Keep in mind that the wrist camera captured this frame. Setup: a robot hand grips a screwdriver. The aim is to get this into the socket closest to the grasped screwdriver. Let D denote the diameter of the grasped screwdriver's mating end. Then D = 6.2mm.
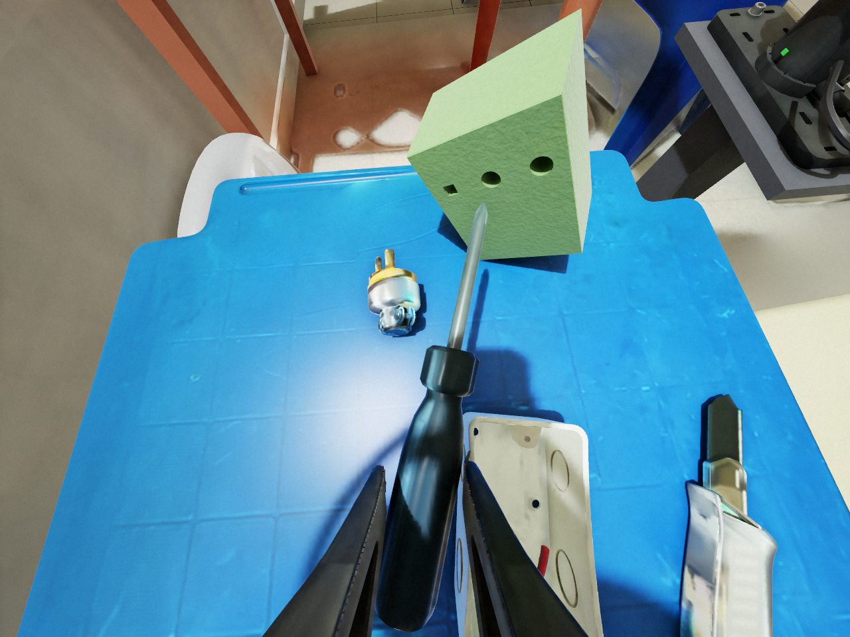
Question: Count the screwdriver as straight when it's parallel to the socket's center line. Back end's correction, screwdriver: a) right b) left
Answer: b
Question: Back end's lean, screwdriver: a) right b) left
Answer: a
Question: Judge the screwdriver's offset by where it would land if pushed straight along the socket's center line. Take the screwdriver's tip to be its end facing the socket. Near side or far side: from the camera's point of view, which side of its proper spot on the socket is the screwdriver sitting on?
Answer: Near side
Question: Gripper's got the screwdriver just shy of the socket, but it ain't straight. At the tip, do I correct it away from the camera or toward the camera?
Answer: Away
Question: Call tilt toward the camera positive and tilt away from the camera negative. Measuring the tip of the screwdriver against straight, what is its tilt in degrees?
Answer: +5.1°
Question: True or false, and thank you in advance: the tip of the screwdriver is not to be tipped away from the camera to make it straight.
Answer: False
